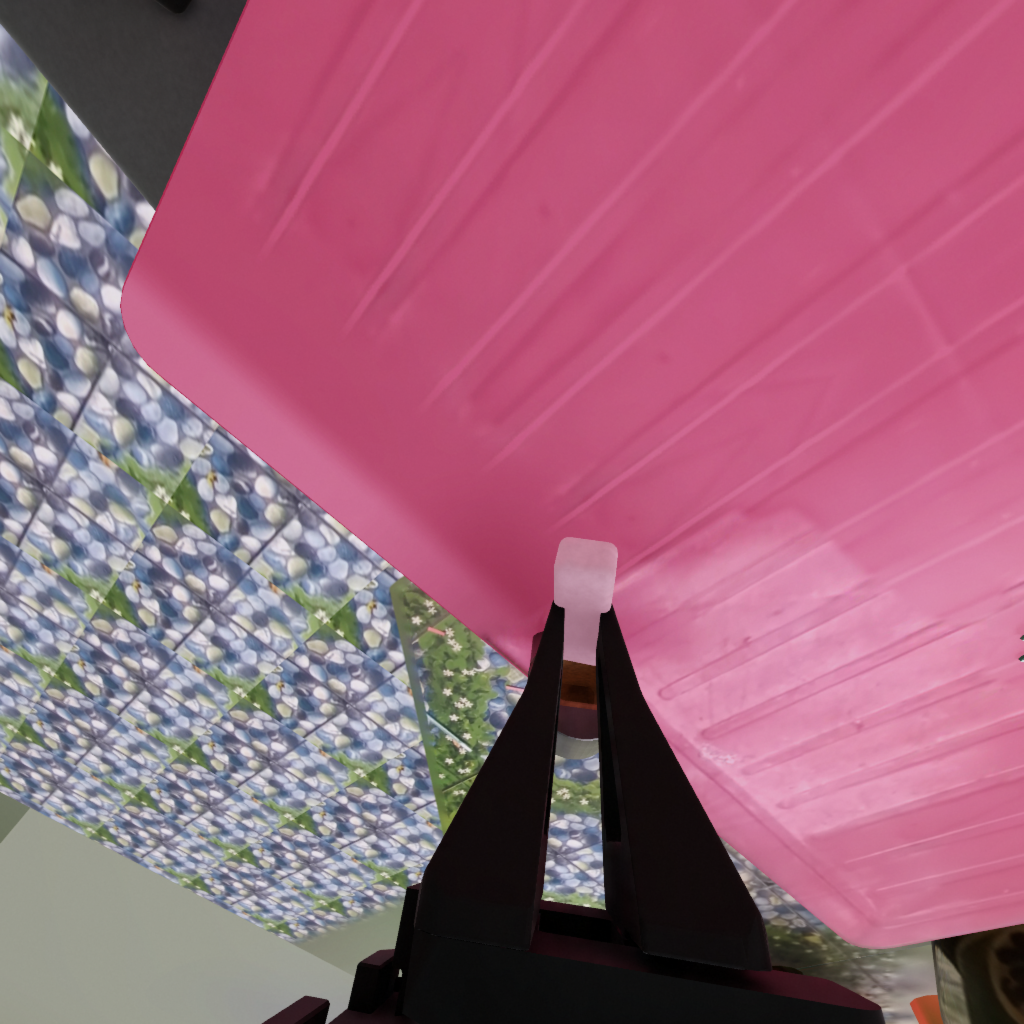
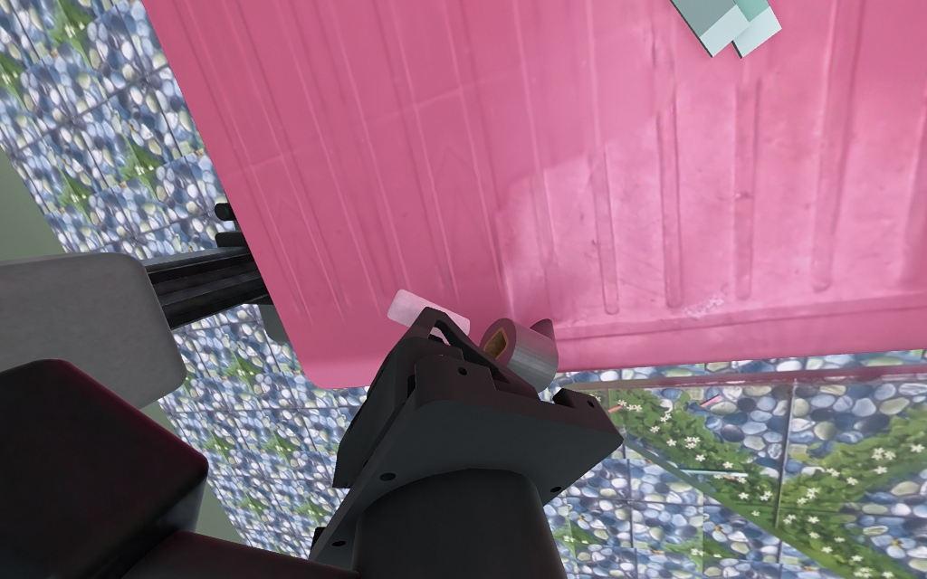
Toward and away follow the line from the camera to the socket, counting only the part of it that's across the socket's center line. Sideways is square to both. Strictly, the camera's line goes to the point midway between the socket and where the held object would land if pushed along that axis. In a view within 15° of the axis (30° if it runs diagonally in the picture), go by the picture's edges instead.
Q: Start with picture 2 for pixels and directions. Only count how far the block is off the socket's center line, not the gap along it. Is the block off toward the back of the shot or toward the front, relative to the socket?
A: Toward the back
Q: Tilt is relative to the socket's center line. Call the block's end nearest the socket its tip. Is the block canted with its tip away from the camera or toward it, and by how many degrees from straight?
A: Tip toward the camera, 9°
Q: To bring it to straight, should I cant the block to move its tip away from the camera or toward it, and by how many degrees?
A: Tip away from the camera, 9°
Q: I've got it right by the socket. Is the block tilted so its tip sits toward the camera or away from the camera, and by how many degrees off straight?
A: Tip toward the camera, 9°
